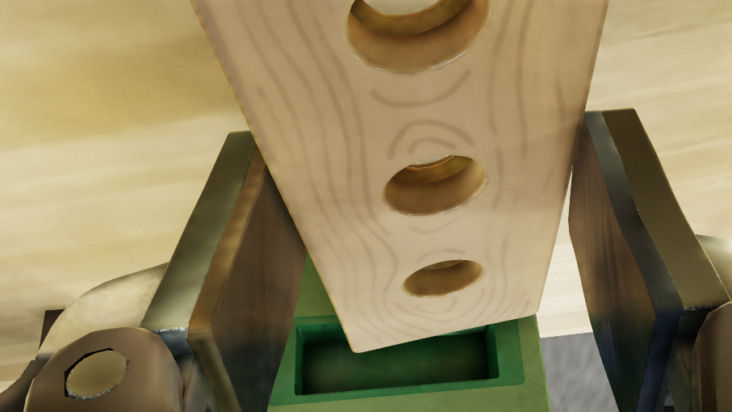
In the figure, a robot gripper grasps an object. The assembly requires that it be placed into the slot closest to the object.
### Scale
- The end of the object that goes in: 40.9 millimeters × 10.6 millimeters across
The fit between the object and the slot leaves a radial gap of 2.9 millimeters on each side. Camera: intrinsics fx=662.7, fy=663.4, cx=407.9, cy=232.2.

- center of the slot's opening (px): [396, 353]
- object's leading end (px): [442, 315]
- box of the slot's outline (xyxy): [294, 314, 501, 395]
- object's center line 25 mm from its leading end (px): [437, 264]
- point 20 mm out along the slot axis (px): [397, 326]
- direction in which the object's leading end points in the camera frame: [0.09, 0.49, 0.87]
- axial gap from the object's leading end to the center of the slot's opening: 11 mm
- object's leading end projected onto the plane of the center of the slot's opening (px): [439, 331]
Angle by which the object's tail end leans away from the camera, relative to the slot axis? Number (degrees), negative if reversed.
2
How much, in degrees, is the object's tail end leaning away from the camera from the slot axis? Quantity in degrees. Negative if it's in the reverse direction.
2
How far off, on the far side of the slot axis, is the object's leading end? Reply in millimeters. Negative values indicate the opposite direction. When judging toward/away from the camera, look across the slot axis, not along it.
7
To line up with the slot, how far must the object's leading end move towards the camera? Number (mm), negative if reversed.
7
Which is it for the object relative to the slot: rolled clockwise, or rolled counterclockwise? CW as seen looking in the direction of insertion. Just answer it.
counterclockwise
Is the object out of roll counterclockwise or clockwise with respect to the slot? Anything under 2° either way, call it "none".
counterclockwise
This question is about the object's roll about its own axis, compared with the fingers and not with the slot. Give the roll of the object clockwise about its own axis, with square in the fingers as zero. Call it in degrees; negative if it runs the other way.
-9
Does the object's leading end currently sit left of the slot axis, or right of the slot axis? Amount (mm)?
9 mm right
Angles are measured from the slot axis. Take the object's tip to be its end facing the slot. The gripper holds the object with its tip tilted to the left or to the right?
The tip is tilted to the right.
